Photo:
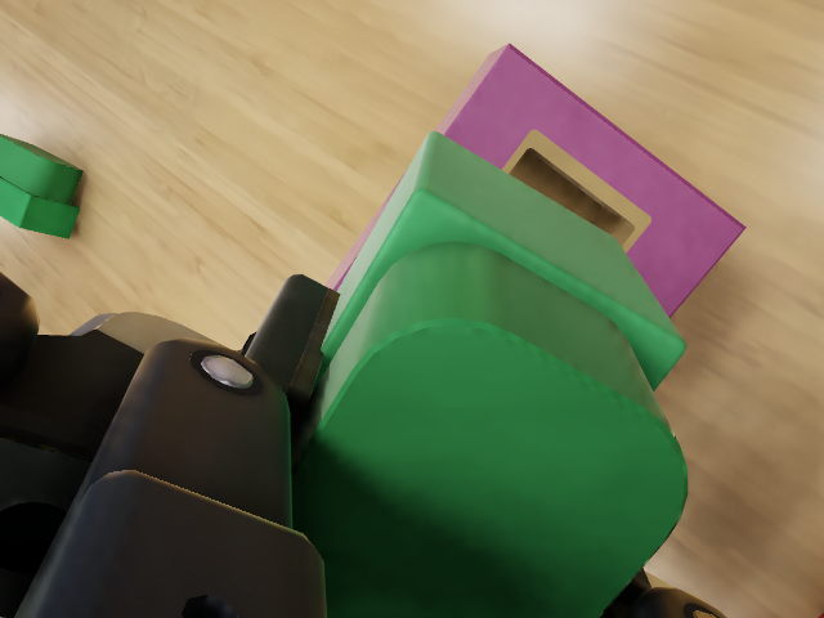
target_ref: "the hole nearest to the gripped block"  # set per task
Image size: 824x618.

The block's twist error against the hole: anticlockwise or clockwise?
The twist error is anticlockwise.
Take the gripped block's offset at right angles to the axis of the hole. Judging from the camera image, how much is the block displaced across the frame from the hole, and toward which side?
20.4 mm toward the left
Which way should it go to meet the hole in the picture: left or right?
Right
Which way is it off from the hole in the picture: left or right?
Left
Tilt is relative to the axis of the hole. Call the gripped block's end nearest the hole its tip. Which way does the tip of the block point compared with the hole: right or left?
Right
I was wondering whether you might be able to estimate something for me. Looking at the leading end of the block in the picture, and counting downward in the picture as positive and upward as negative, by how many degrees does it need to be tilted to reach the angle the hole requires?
+6°
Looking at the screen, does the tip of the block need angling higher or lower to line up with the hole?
Lower
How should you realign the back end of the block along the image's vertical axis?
Tilt it up
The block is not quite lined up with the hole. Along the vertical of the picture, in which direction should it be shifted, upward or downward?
Downward
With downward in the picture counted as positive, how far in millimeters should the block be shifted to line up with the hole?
+7.5 mm
